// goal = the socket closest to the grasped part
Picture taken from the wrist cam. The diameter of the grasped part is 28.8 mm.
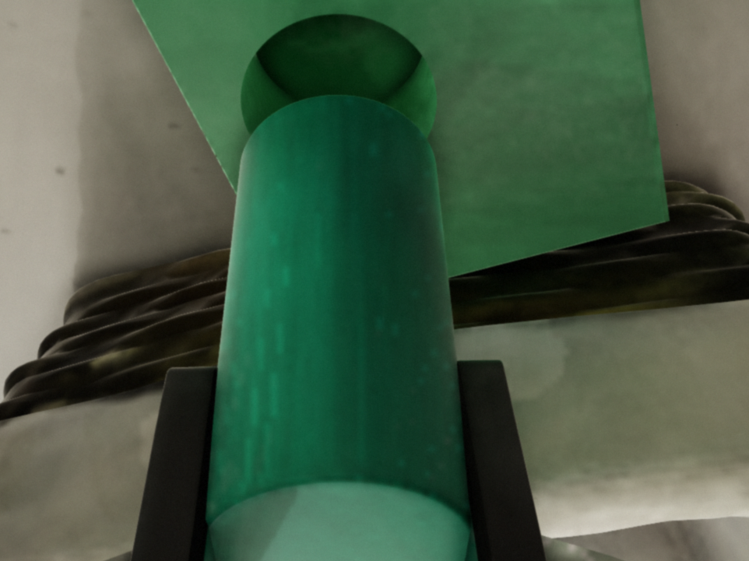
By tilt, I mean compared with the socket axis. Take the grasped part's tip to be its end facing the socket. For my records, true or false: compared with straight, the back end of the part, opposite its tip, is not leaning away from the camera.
False

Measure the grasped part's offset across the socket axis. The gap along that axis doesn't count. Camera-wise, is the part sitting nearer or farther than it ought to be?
farther

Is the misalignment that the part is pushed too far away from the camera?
Yes

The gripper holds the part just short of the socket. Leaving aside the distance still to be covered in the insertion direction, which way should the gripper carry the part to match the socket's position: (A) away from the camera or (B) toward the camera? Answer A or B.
B
